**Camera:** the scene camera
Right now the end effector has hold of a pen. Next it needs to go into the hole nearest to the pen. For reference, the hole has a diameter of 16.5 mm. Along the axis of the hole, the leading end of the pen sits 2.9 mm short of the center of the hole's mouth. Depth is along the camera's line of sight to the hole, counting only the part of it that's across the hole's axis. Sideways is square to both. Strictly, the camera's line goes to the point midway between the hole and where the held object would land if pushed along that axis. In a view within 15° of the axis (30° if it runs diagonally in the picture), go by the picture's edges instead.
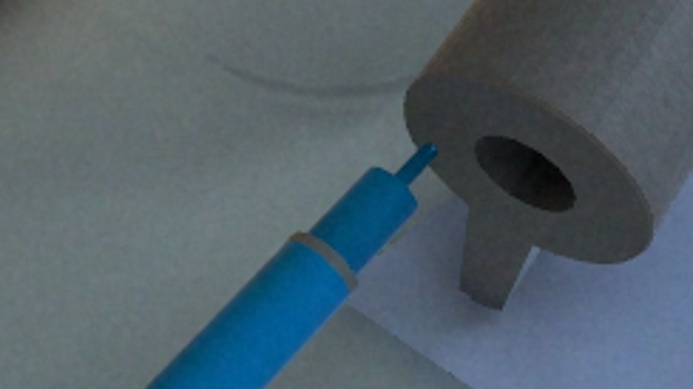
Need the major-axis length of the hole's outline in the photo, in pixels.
118 px
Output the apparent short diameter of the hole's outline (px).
51 px
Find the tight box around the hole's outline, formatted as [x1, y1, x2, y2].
[474, 135, 575, 212]
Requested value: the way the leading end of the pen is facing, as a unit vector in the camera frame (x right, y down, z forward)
[0.53, -0.63, 0.57]
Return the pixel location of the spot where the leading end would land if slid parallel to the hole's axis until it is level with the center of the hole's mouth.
(445, 130)
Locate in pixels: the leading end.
(434, 145)
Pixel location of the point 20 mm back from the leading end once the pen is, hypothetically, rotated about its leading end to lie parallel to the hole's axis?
(354, 255)
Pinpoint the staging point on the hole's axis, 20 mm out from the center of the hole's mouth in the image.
(449, 286)
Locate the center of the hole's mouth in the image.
(524, 174)
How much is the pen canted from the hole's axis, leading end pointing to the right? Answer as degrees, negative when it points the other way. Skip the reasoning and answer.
+6.8
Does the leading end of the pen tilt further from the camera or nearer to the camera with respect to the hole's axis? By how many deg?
further, 0.6°
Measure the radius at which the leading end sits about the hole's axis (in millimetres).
13 mm
